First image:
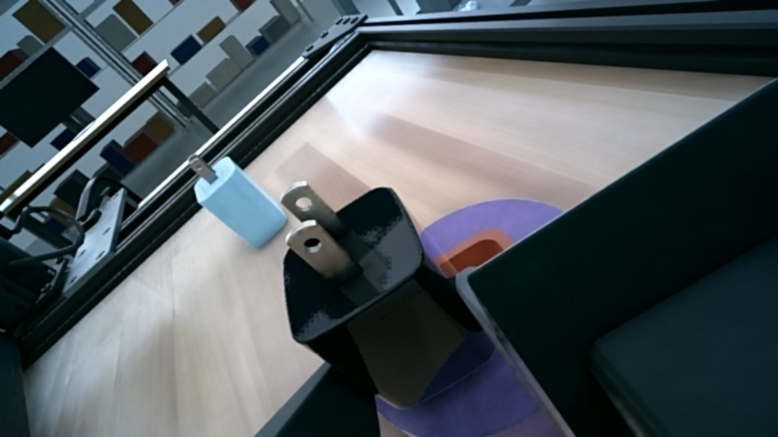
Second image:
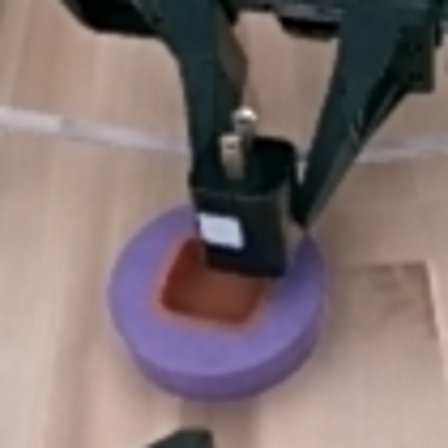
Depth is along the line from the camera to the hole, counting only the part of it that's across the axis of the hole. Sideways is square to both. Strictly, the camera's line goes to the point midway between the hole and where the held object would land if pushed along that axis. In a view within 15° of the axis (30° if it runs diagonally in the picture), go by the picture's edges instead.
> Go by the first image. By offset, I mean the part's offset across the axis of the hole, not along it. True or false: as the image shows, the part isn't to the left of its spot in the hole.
False

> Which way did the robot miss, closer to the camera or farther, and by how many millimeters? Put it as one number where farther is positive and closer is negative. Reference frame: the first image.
-8 mm

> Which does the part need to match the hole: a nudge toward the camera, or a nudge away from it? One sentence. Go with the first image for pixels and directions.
It needs a nudge away from the camera.

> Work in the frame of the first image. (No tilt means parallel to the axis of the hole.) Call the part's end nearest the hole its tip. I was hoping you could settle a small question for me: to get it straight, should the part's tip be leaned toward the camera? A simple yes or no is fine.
Yes

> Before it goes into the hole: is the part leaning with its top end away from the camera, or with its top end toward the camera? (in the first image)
toward

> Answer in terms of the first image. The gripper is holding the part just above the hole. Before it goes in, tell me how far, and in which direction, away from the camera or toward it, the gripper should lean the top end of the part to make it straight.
6.0 degrees, away from the camera
